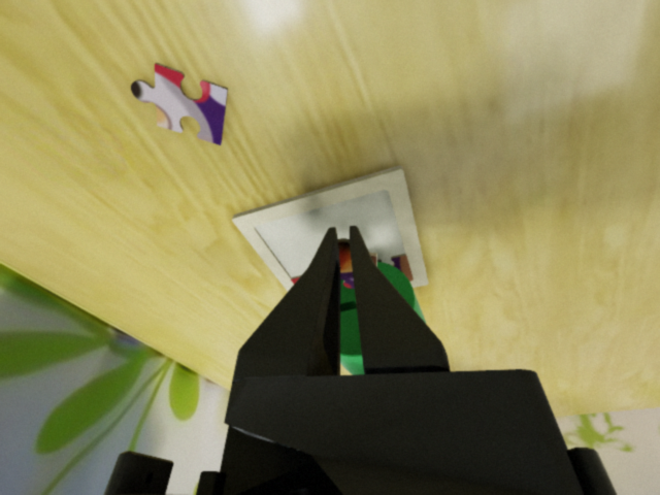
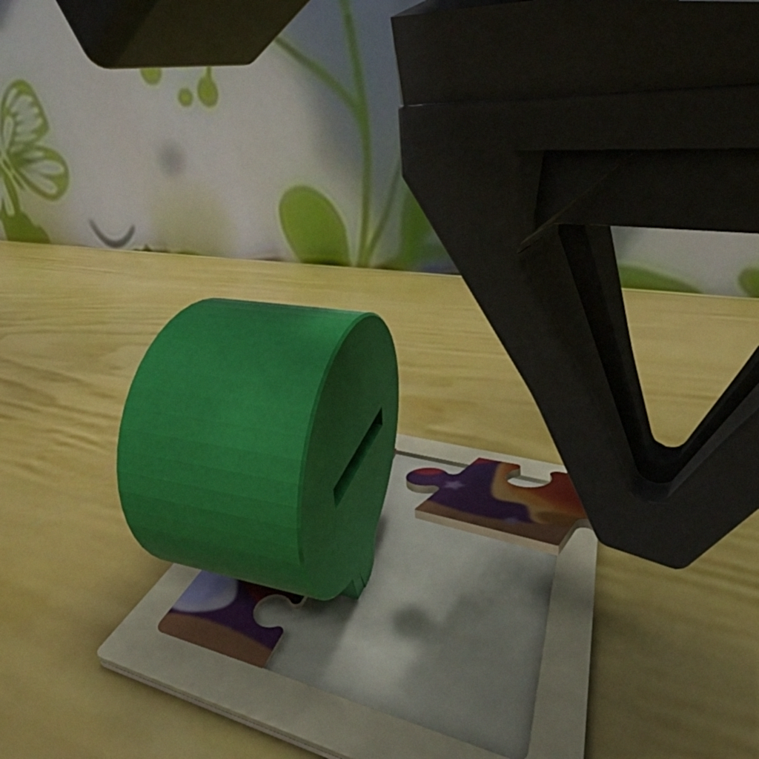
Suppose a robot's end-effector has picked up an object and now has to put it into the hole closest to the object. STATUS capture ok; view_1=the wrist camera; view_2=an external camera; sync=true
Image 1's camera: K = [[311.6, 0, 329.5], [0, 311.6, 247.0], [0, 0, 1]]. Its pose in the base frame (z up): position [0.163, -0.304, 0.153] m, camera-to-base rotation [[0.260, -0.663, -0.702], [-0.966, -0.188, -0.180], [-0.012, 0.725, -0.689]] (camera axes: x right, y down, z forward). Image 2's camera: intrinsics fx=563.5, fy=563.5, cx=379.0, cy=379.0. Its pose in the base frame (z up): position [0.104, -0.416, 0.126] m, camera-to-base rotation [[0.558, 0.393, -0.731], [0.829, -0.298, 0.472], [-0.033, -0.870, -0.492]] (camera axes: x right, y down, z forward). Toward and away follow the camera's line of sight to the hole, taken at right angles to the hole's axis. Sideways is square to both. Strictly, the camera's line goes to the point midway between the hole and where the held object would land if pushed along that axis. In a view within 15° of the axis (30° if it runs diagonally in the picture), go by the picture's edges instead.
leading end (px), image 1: (352, 287)
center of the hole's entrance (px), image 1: (359, 303)
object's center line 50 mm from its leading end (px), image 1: (344, 240)
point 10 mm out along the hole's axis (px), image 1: (354, 294)
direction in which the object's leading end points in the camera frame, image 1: [0.13, 0.54, 0.83]
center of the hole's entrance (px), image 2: (360, 453)
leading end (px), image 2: (409, 476)
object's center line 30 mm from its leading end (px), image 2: (534, 503)
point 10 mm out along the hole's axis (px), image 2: (401, 460)
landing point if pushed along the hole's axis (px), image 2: (362, 467)
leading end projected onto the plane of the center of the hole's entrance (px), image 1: (358, 297)
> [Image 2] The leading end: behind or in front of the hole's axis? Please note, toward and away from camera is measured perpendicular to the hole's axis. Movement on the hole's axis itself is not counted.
behind
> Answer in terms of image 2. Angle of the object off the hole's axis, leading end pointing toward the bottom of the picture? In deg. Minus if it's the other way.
-2
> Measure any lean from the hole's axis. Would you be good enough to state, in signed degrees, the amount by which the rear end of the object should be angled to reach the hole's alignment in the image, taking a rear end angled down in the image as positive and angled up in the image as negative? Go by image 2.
-2°
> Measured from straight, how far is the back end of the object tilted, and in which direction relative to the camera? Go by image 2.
19°, toward the camera
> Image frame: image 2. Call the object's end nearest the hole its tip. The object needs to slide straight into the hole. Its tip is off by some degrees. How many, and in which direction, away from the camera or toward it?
19 degrees, away from the camera.
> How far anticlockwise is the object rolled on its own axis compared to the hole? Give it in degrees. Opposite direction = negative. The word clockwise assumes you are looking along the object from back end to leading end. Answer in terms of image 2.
-13
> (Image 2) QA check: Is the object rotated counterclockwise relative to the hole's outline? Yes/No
No
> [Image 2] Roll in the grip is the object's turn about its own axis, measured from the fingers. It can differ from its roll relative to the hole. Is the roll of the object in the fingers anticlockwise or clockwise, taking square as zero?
clockwise
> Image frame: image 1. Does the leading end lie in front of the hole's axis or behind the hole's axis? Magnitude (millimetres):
behind, 4.3 mm
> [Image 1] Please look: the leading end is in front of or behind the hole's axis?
behind
